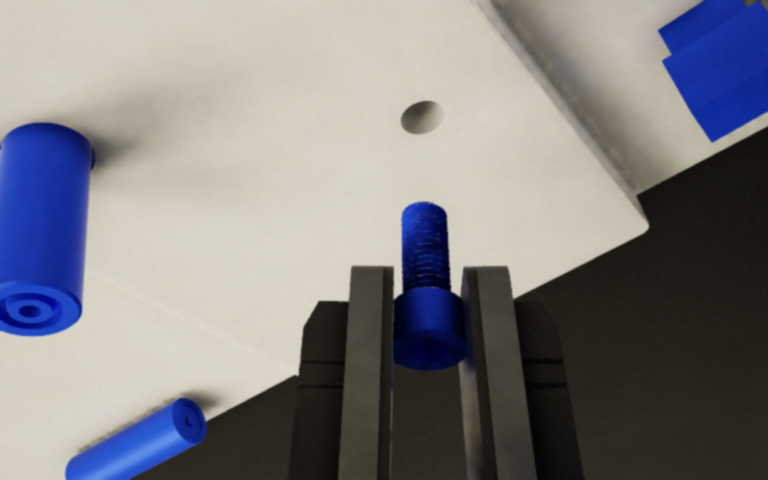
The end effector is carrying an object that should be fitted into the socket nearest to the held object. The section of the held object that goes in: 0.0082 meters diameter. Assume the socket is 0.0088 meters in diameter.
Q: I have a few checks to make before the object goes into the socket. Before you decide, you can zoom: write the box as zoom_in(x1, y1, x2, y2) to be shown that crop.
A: zoom_in(210, 80, 550, 420)
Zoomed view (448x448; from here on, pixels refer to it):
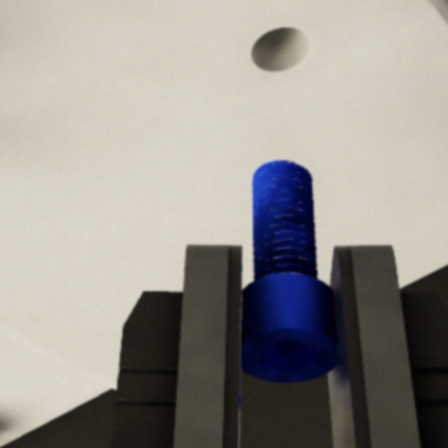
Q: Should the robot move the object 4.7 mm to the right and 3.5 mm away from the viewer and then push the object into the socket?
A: No. Tilt the object's tail end 9 degrees to the right and 3 degrees away from the viewer, pivoting on its leading end. Then make that move, and guide it straight in.
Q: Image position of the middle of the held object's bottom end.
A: (282, 178)
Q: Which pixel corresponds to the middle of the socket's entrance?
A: (281, 50)
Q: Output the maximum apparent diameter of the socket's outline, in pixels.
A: 59
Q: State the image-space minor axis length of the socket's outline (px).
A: 41
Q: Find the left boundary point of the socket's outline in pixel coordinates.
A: (252, 58)
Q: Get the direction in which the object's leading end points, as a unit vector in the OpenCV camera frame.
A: [0.00, -0.77, 0.63]
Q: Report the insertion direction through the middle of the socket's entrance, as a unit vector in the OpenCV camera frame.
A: [-0.17, -0.78, 0.61]
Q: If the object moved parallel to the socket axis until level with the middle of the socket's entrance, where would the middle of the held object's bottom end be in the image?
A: (246, 43)
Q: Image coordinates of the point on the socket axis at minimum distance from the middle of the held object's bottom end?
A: (319, 184)
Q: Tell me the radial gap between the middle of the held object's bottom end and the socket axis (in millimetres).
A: 5.9
